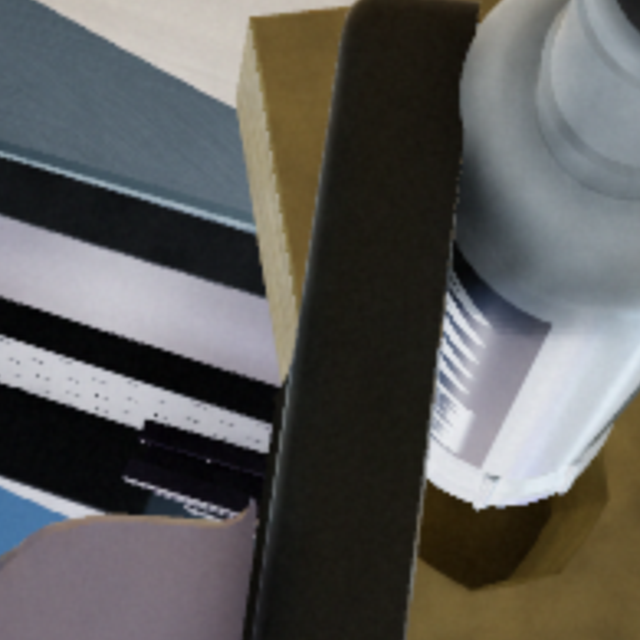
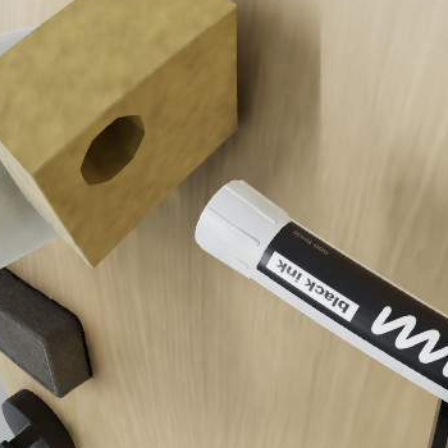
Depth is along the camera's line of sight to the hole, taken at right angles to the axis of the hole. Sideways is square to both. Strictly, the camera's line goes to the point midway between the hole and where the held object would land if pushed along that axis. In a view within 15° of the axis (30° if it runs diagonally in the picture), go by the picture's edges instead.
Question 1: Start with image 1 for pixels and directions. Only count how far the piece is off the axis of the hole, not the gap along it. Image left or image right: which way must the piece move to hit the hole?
Image right
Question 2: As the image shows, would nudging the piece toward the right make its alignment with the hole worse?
No
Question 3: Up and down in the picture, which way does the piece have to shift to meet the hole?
Down
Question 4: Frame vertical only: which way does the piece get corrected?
Toward the bottom
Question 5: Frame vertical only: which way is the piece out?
Toward the top
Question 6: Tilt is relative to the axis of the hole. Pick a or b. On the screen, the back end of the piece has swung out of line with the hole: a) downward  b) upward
b
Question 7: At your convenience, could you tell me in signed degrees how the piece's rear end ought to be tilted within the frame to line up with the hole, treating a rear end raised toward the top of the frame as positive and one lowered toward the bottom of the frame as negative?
-2.8°
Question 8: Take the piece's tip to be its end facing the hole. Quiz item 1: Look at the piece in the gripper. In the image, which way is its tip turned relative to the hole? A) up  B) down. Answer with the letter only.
B
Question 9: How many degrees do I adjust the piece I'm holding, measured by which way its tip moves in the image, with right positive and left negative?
-4.7°
